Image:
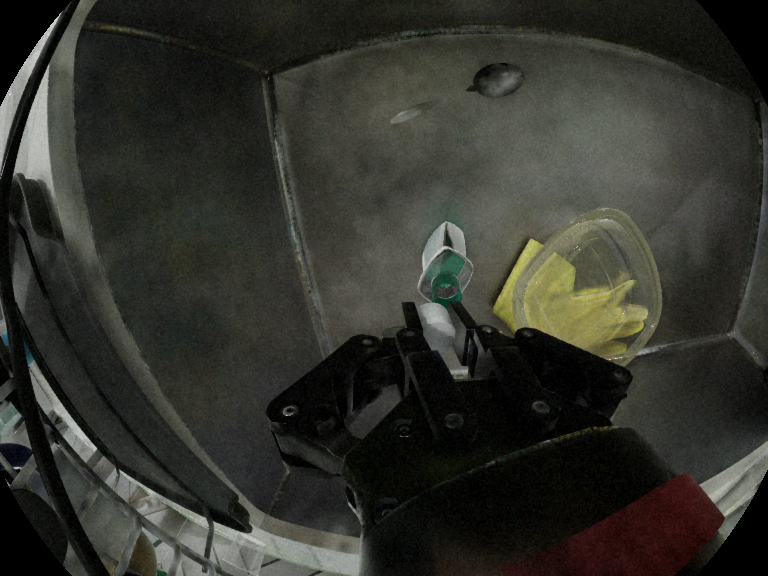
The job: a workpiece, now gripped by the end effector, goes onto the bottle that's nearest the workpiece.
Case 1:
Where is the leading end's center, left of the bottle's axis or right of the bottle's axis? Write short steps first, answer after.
Leading end at [429, 319], bottle at [446, 297]
Gap along the axis ≈ 23.1 mm
Pushed straight on, it lands at [430, 301]
Its miss has a component of 15.7 px left
Scale that way ≈ 1.54 px/mm
Offset = 15.7 / 1.54 = 10.2 mm
=> left

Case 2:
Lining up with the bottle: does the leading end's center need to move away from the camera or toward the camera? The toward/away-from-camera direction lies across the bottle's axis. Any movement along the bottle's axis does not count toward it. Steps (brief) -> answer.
Leading end at [429, 319], bottle at [446, 297]
Gap along the axis ≈ 23.1 mm
Pushed straight on, it lands at [430, 301]
Its miss has a component of 4.1 px away from the camera
Scale that way ≈ 1.38 px/mm
Offset = 4.1 / 1.38 = 3.0 mm
=> toward

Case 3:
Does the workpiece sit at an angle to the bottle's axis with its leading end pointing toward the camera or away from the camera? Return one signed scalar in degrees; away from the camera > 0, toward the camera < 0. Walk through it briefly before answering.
If it were straight, the workpiece would be seen about 31° from end-on
It's seen about 36° from end-on
Its tail end leans 36 - 31 = 5° away from the camera, so its leading end points toward the camera
=> -5

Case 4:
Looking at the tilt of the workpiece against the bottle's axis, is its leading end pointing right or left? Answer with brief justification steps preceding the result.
Leading end at [429, 319]
10 mm back along its center line: [432, 329]
If it were straight, that would be at [428, 328]
The difference has a component of 4.0 px right
At about 1.8 px/mm, that's 4.0 / 1.8 = 2.2 mm
Its tail end leans asin(2.2 / 10) = 13° that way, so its leading end points left
=> left
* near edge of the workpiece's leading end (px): [429, 302]
